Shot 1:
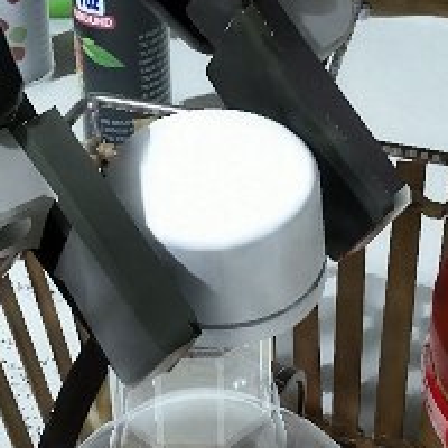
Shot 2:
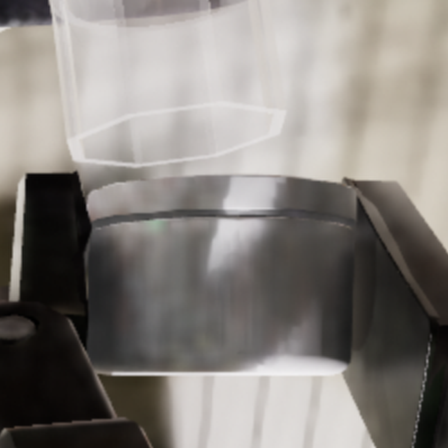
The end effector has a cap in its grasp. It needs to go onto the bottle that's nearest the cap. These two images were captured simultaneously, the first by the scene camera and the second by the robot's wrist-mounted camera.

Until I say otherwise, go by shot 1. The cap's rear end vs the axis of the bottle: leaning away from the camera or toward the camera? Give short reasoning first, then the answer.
If it were straight, the cap would be seen about 53° from end-on
It's seen about 46° from end-on
Its rear end leans 53 - 46 = 7° toward the camera, so its leading end points away from the camera
So: Toward

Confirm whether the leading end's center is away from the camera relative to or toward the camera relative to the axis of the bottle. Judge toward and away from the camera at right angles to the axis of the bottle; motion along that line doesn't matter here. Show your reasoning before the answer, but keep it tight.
Shot 1: leading end at [220, 271], bottle at [189, 311]
Shot 2: leading end at [219, 195], bottle at [176, 137]
Let g be the gap along the axis, d the offset away from shot 1's camera, and s the offset to the right in shot 1
s ≈ 4.9 mm
In shot 1 it looks 5.8 mm out along the axis: 0.79 g + 0.62 d - 0.01 s = 5.8
In shot 2 it looks 7.2 mm out along the axis: 0.97 g - 0.18 d + 0.18 s = 7.2
Solving: g = 6.7 mm, d = 0.9 mm
So: Away

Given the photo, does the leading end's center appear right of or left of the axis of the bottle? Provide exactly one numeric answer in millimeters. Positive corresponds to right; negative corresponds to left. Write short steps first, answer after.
Leading end at [220, 271], bottle at [189, 311]
Gap along the axis ≈ 6.7 mm
Pushed straight on, it lands at [221, 307]
Its miss has a component of 32.1 px right
Scale that way ≈ 6.56 px/mm
Offset = 32.1 / 6.56 = 4.9 mm
So: +4.9

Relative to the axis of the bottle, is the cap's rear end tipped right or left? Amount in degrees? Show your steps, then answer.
Leading end at [220, 271]
20 mm back along its center line: [213, 170]
If it were straight, that would be at [216, 158]
The difference has a component of 4.3 px left
At about 7.04 px/mm, that's 4.3 / 7.04 = 0.6 mm
Its rear end leans asin(0.6 / 20) = 2° that way, so its leading end points right
So: Left, 2°
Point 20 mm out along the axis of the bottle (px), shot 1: [184, 202]
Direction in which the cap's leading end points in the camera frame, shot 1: [0.09, 0.76, 0.64]
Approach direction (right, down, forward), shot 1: [0.06, 0.84, 0.54]
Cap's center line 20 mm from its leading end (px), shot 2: [222, 368]
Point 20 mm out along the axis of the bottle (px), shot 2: [198, 308]
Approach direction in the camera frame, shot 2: [-0.10, -0.97, 0.23]
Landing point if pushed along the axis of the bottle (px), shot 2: [211, 139]

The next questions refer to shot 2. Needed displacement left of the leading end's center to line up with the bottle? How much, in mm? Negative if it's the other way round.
+4.0

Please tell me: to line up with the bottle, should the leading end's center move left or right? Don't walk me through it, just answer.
Left
